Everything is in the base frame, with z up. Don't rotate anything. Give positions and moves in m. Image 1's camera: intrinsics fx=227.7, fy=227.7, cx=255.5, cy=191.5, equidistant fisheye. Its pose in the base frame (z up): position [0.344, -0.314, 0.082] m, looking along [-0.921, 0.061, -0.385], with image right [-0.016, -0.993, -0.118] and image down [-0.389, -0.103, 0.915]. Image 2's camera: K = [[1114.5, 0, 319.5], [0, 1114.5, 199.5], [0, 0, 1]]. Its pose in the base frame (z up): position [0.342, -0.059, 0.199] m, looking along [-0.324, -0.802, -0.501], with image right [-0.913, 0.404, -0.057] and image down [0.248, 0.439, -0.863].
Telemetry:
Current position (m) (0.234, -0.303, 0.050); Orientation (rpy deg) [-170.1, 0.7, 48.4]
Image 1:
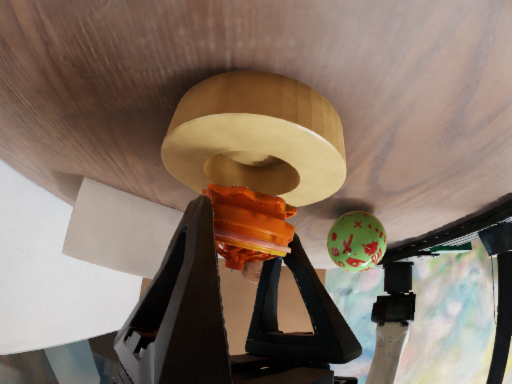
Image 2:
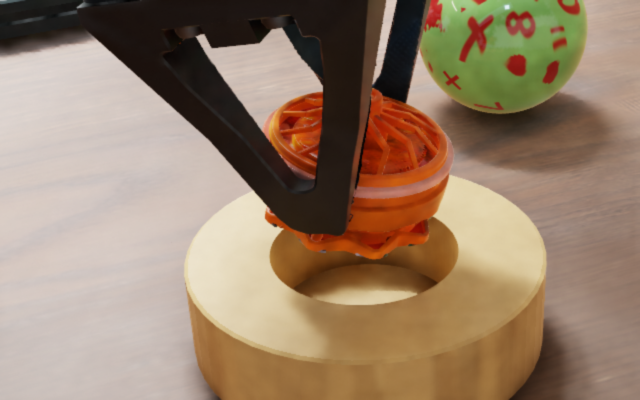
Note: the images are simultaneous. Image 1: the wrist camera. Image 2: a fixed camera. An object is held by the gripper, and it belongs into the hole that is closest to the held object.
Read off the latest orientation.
[-170.1, 0.7, 48.4]
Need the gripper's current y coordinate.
-0.303 m
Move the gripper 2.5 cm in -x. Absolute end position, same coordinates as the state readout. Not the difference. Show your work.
Now at (0.234, -0.303, 0.050)
Move by (-0.025, 0.000, 0.000)
x: 0.234 - 0.025 = 0.209
y: -0.303 + 0.000 = -0.303
z: 0.050 + 0.000 = 0.050
Answer: (0.209, -0.303, 0.050)
